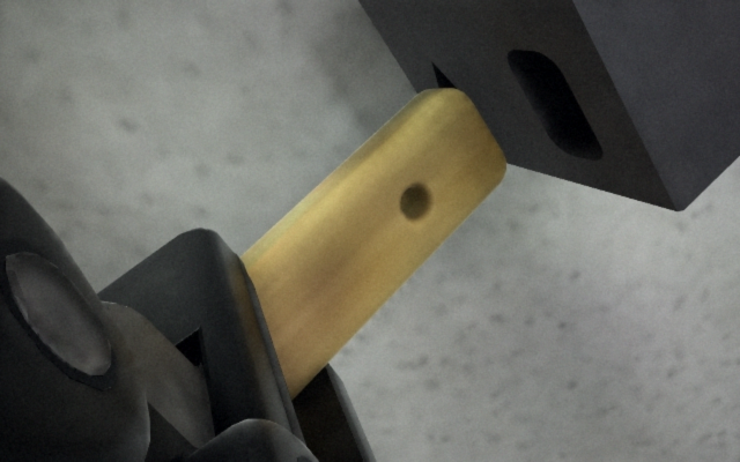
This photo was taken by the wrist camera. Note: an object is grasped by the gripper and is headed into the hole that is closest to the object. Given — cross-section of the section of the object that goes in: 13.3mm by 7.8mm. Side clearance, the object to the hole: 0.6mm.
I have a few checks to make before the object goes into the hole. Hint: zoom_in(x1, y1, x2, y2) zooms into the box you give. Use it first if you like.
zoom_in(260, 0, 680, 420)
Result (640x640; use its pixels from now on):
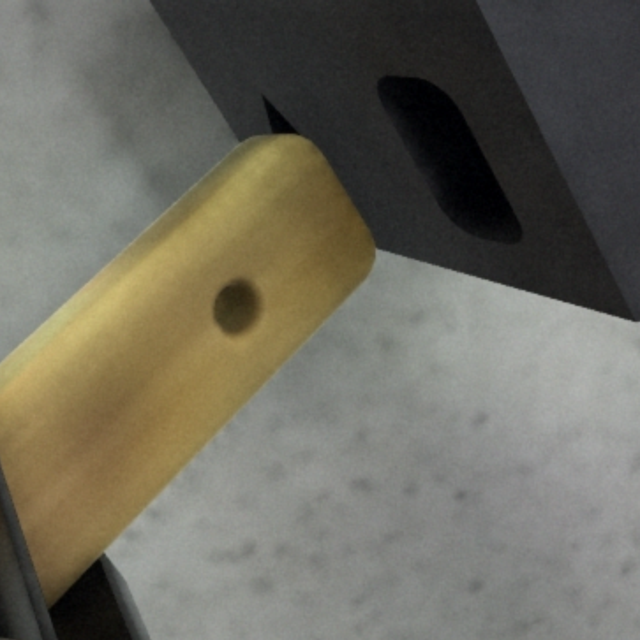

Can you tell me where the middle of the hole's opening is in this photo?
[449, 161]

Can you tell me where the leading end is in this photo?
[327, 189]

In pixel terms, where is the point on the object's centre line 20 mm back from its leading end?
[138, 372]

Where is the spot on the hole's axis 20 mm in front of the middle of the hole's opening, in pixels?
[240, 349]

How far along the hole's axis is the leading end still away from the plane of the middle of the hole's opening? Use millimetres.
5.9 mm

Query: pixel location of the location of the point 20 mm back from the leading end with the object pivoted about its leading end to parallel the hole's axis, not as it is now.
[124, 368]

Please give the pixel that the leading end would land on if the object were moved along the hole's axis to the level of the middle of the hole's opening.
[383, 139]

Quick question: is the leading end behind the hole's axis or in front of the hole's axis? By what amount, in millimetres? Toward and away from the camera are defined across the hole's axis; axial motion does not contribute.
behind, 5.6 mm

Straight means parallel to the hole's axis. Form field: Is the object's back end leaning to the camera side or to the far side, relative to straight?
The back end leans 7.0° to the camera side.

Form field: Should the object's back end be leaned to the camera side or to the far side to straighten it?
The back end should be leaned 7.0° to the far side.
